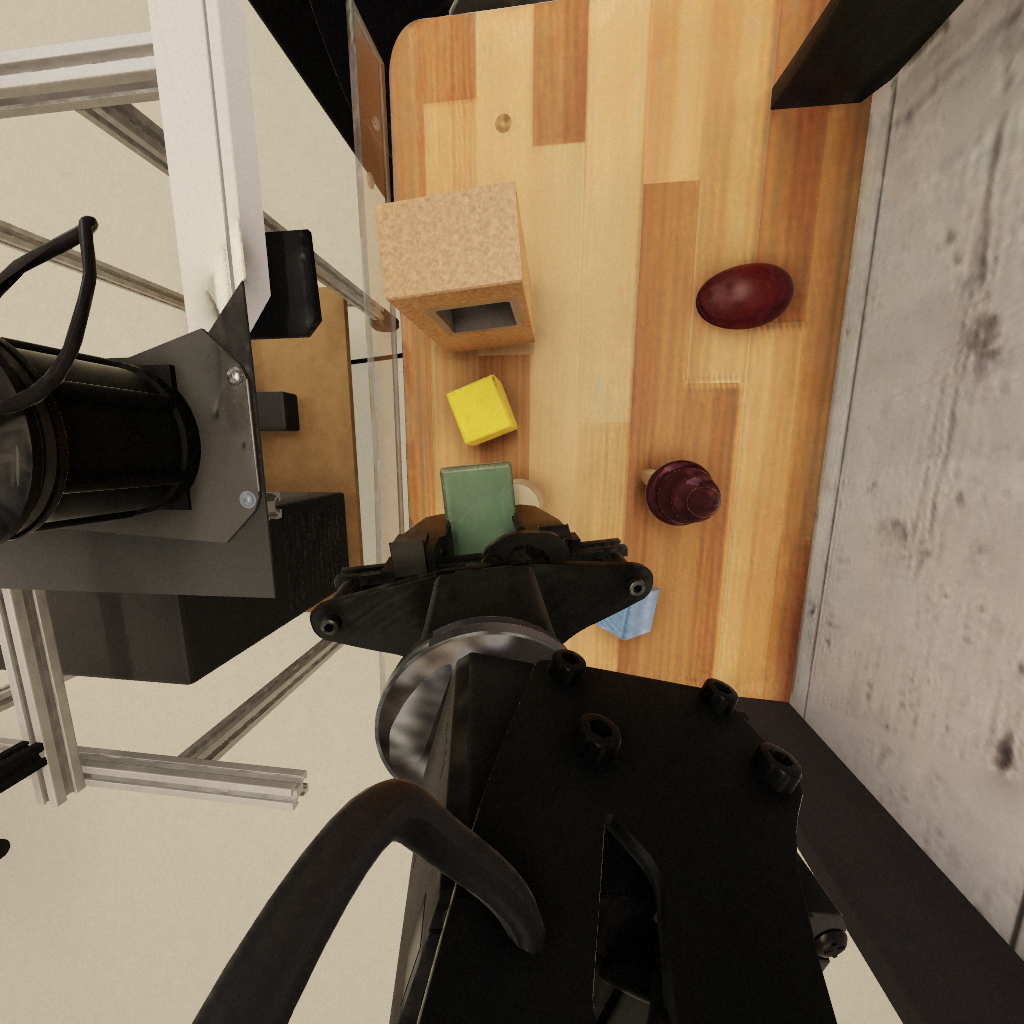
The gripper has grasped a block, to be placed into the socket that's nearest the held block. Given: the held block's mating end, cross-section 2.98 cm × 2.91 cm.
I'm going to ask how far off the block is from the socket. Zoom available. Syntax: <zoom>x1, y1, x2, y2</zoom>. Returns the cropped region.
<zoom>190, 230, 580, 620</zoom>
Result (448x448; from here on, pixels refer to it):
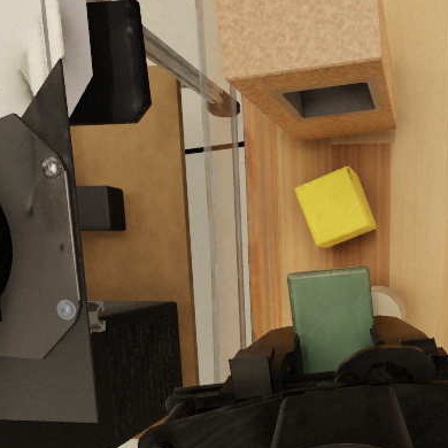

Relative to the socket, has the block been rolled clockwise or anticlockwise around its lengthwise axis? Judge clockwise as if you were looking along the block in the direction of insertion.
clockwise

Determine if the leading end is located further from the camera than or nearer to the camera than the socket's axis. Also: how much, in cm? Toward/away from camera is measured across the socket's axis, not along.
nearer, 1.7 cm

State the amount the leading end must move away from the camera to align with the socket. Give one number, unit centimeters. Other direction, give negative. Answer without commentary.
1.7

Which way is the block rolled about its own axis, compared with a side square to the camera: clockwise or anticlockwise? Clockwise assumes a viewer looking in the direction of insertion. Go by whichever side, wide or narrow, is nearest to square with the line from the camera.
anticlockwise

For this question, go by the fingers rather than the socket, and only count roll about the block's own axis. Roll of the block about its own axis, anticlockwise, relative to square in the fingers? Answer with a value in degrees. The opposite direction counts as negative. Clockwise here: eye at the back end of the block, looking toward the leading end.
2

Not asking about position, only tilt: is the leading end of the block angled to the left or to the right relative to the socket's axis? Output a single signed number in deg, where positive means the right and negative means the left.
0

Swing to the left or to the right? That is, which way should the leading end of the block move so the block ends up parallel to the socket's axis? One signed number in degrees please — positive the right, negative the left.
0
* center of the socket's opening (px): (332, 101)
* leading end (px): (329, 269)
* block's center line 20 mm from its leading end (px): (334, 319)
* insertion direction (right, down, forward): [-0.08, -0.98, -0.15]
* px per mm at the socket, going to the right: 2.5
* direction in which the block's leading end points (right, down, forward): [-0.09, -0.99, -0.14]
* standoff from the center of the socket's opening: 6.6 cm
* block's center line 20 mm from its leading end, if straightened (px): (334, 319)
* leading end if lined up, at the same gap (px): (346, 266)
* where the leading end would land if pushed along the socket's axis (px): (311, 86)
